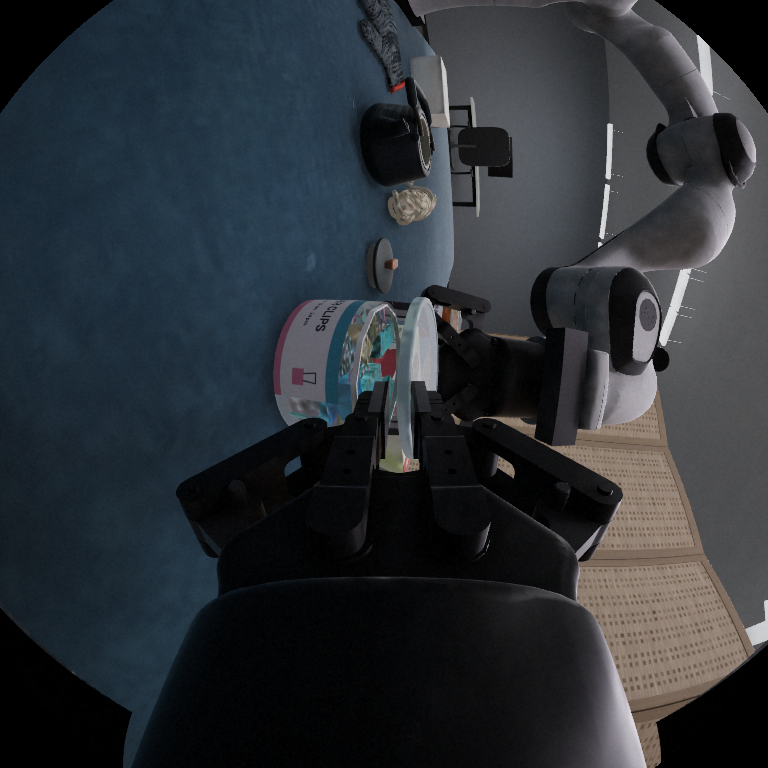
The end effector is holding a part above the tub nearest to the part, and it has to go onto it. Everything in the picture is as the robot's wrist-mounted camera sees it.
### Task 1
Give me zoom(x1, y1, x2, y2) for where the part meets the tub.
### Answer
zoom(270, 170, 570, 470)
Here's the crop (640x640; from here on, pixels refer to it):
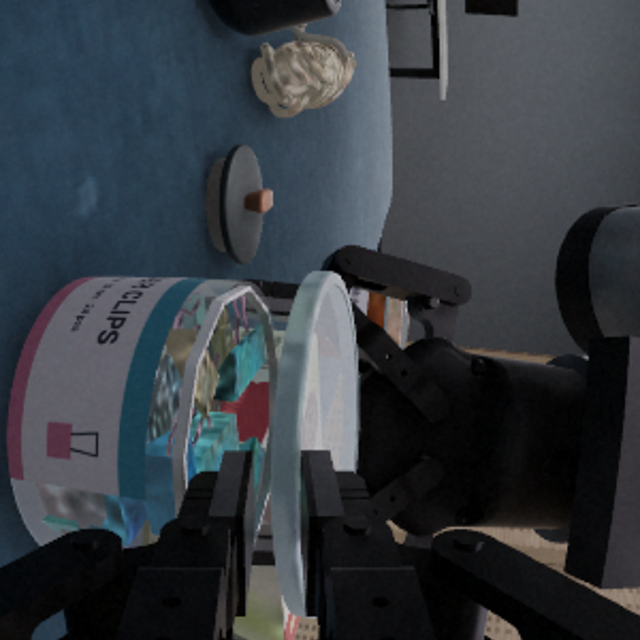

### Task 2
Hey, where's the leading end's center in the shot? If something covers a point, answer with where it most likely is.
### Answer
[315, 444]

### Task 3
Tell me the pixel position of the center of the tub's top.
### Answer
[241, 437]

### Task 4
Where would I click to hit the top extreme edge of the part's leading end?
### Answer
[323, 277]

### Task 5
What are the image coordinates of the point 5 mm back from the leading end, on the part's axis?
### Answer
[332, 445]

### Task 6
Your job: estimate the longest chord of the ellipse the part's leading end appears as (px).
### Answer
344

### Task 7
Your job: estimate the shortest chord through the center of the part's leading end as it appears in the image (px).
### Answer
71

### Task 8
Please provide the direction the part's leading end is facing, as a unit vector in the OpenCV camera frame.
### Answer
[-0.95, -0.05, 0.30]

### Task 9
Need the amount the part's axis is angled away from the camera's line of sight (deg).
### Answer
79

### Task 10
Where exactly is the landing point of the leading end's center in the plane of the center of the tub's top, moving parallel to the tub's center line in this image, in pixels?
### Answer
[236, 436]

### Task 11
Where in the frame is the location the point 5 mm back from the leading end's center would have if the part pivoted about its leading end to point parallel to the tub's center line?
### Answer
[332, 446]

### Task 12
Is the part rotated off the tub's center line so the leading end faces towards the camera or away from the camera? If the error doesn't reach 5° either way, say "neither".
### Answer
neither

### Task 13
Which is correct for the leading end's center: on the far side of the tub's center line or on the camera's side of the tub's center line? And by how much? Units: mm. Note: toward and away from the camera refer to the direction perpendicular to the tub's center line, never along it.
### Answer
Hard to tell from this view: probably between 8 mm to the camera's side and 2 mm to the far side. I'd look again from closer, or from another side.

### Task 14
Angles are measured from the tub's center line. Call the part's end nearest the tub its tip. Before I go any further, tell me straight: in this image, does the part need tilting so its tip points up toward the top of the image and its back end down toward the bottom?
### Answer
Yes

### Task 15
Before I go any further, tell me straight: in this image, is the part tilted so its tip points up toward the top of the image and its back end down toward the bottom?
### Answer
No
